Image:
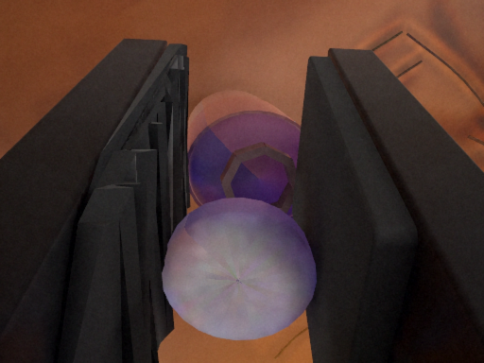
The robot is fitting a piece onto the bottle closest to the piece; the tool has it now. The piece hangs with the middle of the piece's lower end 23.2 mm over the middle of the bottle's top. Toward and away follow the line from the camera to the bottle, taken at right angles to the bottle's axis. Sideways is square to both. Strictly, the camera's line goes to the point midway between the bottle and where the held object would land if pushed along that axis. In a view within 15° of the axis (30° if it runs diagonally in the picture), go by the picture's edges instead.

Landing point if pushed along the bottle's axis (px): (225, 201)
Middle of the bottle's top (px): (261, 185)
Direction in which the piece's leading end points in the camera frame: [0.00, -0.23, 0.97]

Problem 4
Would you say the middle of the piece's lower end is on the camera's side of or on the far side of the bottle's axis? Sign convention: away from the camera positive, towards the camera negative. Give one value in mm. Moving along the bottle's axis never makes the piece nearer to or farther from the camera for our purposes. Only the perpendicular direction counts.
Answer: 0
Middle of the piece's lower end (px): (239, 256)

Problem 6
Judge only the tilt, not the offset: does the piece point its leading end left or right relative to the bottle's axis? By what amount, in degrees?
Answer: Right, 5.2 deg

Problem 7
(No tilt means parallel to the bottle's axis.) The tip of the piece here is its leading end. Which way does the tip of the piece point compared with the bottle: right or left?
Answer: Right
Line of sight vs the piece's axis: 21.6 deg

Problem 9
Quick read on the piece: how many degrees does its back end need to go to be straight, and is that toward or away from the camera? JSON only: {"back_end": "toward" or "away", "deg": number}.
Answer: {"back_end": "away", "deg": 4.1}

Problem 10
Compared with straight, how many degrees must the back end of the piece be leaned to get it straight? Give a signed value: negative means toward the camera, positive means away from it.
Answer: +4.1°
